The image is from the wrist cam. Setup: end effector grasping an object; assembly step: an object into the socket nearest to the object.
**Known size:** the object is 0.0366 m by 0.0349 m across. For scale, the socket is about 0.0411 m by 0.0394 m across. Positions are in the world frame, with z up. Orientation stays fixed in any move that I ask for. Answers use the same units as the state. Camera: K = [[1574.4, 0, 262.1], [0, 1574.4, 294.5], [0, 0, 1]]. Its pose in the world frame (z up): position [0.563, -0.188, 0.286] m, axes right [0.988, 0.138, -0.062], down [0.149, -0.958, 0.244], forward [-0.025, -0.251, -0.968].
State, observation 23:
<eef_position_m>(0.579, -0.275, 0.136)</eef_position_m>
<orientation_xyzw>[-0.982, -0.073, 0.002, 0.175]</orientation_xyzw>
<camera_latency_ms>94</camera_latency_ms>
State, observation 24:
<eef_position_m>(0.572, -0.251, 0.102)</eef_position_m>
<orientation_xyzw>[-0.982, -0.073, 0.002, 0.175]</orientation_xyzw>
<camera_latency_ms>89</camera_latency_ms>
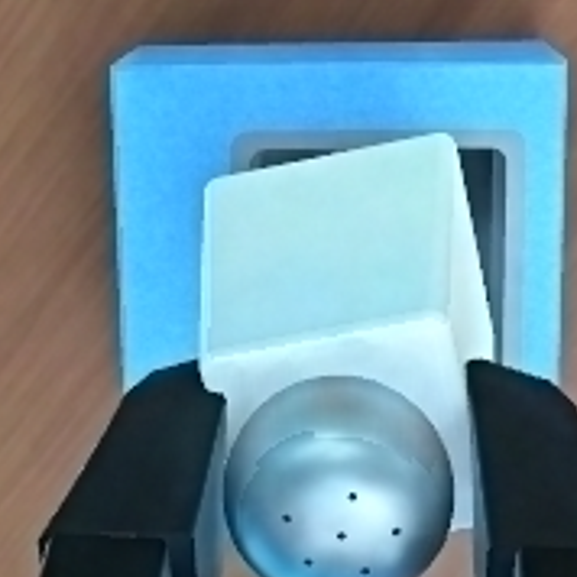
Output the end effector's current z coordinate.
0.102 m

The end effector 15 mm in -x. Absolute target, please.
(0.557, -0.251, 0.102)

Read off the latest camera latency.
89 ms

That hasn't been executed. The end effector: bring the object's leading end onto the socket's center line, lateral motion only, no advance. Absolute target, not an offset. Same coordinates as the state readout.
(0.577, -0.257, 0.102)
